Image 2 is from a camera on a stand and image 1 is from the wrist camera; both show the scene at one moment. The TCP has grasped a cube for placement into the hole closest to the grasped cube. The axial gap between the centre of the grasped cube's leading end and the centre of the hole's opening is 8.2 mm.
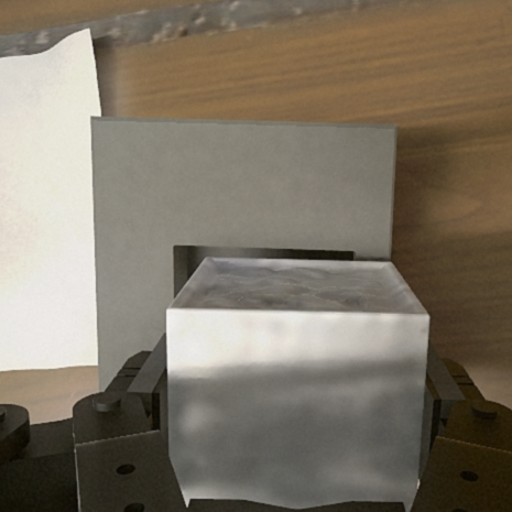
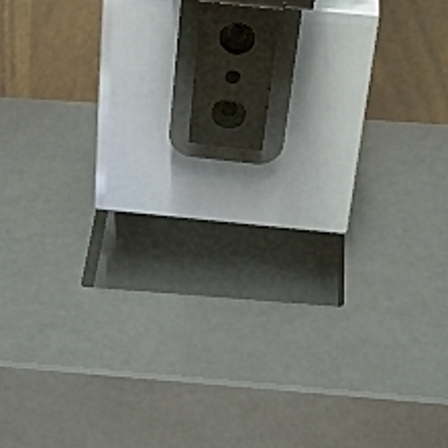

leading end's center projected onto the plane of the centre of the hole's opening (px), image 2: [225, 180]
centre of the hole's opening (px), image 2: [220, 211]
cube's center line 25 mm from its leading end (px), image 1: [296, 378]
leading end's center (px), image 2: [227, 150]
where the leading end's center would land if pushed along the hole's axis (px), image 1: [298, 335]
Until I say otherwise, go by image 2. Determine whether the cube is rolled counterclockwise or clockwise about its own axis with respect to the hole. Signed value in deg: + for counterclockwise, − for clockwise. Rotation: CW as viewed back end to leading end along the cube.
0
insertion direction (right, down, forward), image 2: [0.03, 0.77, 0.64]
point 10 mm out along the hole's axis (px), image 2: [221, 174]
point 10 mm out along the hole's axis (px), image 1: [258, 342]
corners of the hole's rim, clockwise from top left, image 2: [112, 128], [346, 143], [343, 307], [80, 286]
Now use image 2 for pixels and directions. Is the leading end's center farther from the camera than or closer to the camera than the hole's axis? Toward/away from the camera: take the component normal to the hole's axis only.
farther
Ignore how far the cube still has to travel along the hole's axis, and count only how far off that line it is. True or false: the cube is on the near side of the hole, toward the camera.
False
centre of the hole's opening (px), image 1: [262, 332]
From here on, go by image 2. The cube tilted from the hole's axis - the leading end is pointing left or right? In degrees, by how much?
2° left
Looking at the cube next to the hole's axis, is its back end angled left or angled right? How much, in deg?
2° right
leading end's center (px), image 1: [296, 343]
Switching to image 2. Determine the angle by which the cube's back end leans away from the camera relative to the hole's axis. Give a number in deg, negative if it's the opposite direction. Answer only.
3
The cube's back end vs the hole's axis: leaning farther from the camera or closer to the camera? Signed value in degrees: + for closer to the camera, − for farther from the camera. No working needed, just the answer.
-3
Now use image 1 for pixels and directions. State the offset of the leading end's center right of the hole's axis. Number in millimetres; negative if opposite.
10.8
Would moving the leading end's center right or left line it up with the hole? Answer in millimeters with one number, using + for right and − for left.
-10.8
